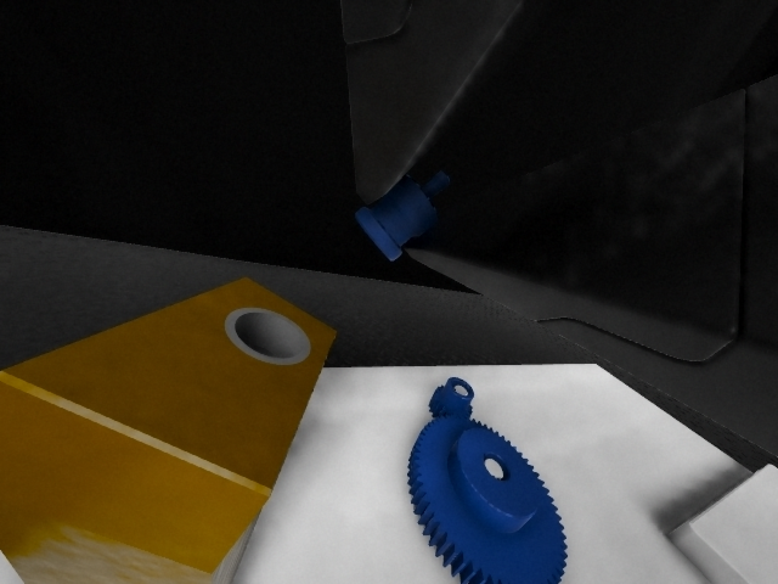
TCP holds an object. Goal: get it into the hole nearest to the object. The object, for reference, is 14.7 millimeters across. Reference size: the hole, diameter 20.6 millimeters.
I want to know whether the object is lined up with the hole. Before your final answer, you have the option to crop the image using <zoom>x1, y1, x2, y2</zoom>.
<zoom>100, 70, 510, 480</zoom>
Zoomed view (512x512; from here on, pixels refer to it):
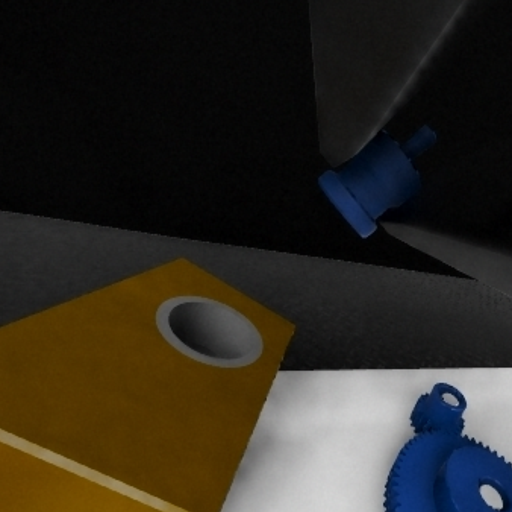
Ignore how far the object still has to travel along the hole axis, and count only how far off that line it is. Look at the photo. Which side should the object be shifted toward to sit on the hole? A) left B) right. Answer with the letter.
A
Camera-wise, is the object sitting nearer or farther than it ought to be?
nearer
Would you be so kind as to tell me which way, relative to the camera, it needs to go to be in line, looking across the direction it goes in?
Away from the camera
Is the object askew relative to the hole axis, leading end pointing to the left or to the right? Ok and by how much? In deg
left, 15 degrees
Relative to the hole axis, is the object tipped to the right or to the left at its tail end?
right
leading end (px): (341, 210)
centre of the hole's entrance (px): (214, 328)
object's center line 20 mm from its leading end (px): (421, 141)
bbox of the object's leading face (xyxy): [316, 180, 364, 239]
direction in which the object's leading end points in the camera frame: [-0.77, 0.62, 0.15]
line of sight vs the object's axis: 87 degrees
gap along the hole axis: 41.7 mm
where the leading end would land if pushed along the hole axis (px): (238, 364)
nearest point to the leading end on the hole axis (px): (305, 182)
